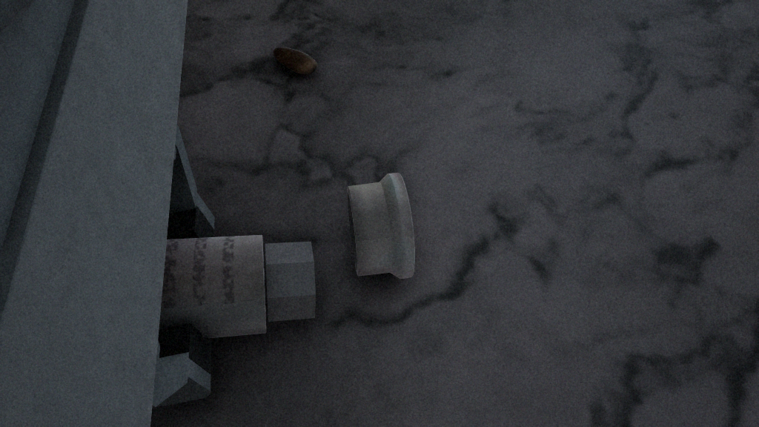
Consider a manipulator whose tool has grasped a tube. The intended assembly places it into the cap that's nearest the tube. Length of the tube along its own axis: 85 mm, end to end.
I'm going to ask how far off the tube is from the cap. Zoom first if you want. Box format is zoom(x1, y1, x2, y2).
zoom(130, 77, 480, 427)
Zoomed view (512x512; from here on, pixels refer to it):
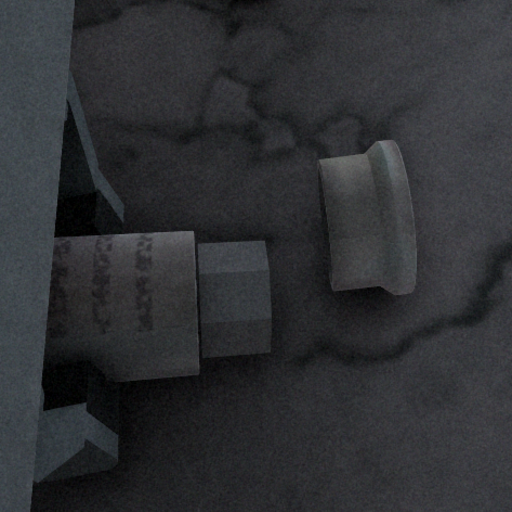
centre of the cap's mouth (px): [324, 225]
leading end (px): [266, 296]
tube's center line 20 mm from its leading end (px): [165, 303]
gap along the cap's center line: 14.1 mm
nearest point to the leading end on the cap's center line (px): [260, 233]
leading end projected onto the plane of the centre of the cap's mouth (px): [334, 288]
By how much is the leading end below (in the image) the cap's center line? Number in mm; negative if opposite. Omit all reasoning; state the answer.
+13.4
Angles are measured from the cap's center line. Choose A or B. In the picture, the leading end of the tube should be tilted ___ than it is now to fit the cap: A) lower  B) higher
B
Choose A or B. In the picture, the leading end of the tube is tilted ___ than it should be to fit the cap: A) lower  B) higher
A
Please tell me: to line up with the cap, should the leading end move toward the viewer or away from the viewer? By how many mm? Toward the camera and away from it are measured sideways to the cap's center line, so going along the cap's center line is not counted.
Unclear from this view: probably between 3.0 mm away and 18.0 mm away. I'd look again from closer, or from another side.
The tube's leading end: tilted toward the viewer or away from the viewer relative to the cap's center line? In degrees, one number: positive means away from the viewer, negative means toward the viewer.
+7
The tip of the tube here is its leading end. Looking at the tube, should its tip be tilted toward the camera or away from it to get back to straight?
toward
